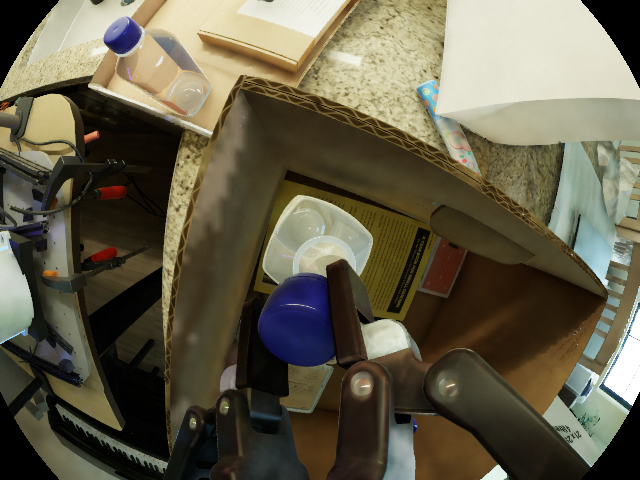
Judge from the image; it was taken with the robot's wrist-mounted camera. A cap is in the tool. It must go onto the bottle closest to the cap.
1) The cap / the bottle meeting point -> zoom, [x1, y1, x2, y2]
[200, 190, 380, 370]
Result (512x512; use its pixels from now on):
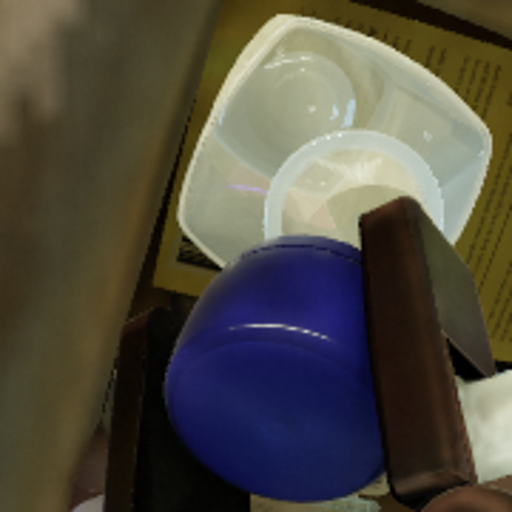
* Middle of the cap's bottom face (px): [312, 325]
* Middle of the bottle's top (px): [370, 255]
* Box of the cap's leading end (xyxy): [211, 230, 419, 405]
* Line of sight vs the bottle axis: 22 deg
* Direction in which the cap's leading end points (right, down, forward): [0.15, -0.32, 0.93]
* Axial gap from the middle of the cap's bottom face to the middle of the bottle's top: 12 mm
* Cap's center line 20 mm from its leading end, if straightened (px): [326, 400]
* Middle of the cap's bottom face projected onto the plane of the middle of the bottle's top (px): [306, 292]

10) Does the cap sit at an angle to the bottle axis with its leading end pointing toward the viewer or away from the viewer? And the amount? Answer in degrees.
Toward, 4 deg

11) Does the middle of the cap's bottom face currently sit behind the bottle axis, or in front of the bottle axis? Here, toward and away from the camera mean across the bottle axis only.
Behind

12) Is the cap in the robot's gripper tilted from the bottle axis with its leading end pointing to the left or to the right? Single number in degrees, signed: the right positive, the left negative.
17

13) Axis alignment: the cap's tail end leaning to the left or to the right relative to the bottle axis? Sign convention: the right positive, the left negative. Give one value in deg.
-17

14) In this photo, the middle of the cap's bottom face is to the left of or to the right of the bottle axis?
Left

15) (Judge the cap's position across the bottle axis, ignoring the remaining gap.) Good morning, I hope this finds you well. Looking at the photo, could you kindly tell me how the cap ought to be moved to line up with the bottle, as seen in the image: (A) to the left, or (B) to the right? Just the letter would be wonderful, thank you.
B
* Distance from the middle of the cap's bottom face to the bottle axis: 12 mm
